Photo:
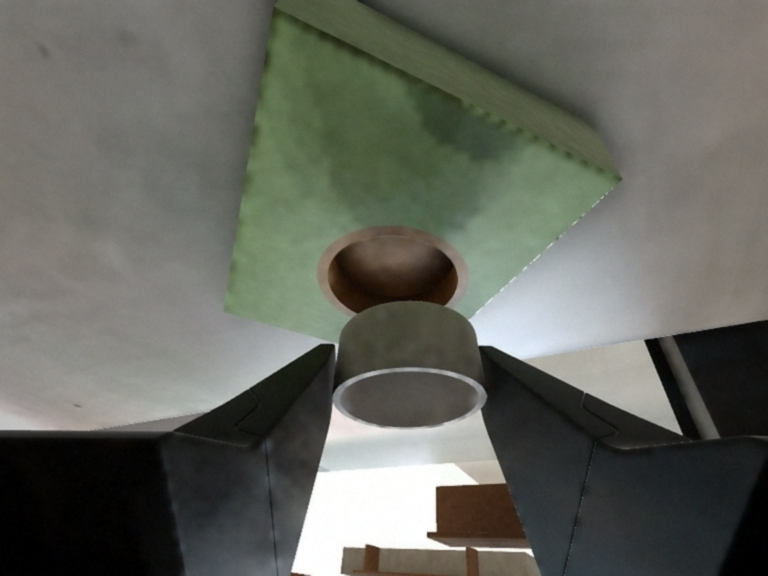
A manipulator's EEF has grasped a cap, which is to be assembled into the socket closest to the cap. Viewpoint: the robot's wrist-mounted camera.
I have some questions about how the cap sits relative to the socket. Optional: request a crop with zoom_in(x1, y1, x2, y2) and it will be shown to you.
zoom_in(190, 120, 500, 430)
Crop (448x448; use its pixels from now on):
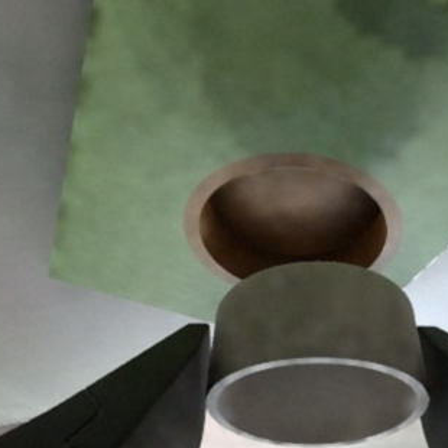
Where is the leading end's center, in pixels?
(314, 313)
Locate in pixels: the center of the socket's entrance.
(292, 237)
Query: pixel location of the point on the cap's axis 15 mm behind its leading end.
(315, 386)
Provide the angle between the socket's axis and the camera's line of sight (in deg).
50°
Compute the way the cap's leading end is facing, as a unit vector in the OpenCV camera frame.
[0.02, -0.78, 0.62]
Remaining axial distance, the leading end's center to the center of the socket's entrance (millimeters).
19 mm
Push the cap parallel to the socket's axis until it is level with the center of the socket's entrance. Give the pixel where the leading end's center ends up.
(317, 238)
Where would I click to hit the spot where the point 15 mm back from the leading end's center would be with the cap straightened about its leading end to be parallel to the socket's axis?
(311, 385)
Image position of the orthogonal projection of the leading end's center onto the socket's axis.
(286, 312)
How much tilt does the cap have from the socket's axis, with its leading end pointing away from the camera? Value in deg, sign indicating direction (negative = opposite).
-1
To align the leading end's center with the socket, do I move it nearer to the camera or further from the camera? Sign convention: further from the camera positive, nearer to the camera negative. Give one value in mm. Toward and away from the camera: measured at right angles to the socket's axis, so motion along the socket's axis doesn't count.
0
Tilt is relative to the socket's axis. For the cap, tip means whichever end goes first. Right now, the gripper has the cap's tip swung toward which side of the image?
Left
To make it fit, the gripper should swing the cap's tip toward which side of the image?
Right
